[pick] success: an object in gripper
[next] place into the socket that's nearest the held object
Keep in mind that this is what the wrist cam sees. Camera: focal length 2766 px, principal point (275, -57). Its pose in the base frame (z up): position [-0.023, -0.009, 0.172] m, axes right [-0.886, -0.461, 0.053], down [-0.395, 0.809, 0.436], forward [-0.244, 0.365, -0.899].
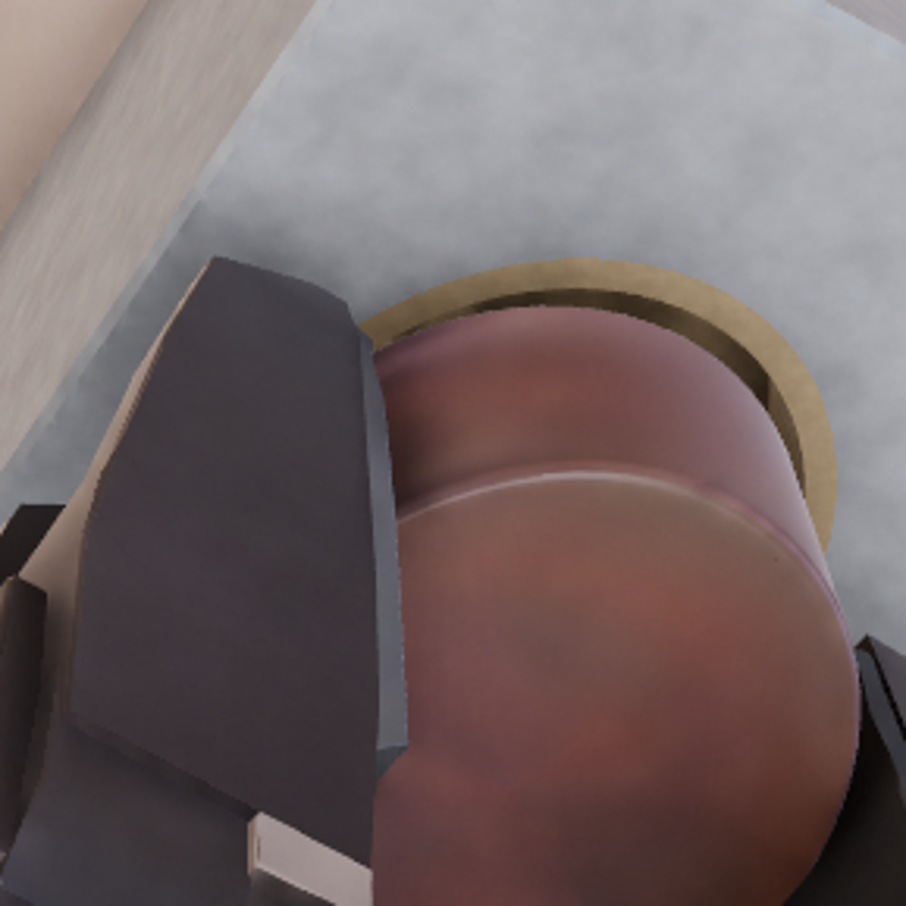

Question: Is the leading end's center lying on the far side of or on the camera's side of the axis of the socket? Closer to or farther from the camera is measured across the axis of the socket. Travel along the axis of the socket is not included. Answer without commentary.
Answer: camera's side

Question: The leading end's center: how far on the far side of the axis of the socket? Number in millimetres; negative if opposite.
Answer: -7

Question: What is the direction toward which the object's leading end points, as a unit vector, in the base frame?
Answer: [-0.08, 0.06, -1.00]

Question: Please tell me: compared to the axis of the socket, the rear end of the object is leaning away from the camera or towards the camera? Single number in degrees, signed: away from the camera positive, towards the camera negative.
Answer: -5

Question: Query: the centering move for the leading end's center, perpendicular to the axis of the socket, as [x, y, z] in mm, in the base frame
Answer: [-5.5, 4.5, 0.0]

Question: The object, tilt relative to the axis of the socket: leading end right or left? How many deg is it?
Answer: 2 degrees right

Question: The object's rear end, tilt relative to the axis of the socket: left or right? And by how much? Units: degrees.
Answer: 2 degrees left

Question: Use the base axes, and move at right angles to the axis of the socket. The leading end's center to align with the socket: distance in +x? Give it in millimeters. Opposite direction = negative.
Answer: -5

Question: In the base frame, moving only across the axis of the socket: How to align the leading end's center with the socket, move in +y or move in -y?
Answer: +y

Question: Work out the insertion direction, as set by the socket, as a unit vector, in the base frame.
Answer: [0.00, 0.00, -1.00]
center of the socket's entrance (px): (505, 560)
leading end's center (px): (487, 598)
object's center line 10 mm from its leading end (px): (501, 702)
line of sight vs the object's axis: 34 degrees
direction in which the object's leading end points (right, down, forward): [-0.01, -0.36, 0.93]
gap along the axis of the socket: 12 mm
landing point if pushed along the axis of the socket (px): (464, 477)
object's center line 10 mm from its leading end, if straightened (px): (509, 715)
